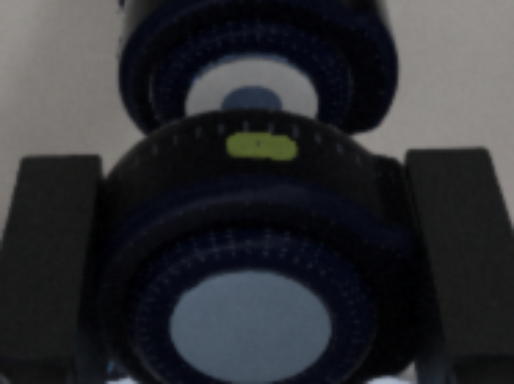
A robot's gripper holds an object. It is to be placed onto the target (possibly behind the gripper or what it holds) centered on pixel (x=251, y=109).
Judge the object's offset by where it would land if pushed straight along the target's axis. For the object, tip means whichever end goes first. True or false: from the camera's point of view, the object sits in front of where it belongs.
True

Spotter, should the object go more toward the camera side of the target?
No

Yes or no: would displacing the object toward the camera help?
No

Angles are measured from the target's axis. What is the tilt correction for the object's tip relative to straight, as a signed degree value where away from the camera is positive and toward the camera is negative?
-7.5°

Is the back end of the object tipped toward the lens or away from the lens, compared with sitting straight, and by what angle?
Toward the lens, 7.5°

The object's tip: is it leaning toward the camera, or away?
away
